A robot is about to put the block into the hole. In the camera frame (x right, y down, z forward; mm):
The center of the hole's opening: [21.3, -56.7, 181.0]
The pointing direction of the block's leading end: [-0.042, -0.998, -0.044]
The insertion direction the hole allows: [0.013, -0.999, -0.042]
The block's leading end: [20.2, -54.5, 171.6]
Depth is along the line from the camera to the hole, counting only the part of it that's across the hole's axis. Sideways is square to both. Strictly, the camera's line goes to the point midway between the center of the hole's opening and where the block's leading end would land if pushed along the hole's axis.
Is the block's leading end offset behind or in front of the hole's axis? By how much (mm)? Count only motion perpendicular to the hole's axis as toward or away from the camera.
In front, 10 mm
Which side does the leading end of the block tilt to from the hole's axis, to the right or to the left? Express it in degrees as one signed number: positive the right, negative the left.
-3.1
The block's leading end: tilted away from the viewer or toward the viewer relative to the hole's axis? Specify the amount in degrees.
Toward, 0.4°
